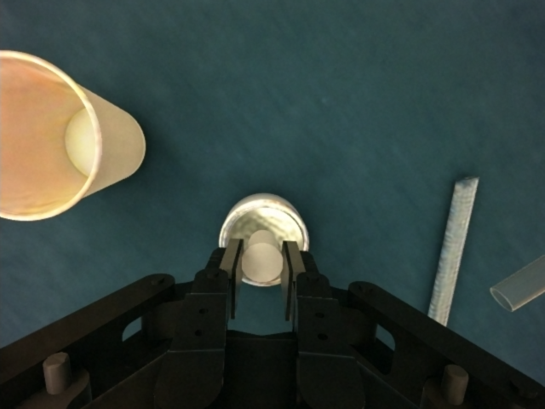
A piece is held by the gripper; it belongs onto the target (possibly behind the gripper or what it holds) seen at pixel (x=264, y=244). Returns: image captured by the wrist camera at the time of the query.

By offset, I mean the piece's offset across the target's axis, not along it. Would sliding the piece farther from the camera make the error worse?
No

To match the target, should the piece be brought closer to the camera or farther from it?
Farther

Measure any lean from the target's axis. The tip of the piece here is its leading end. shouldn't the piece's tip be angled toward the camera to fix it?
no

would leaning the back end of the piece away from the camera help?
no
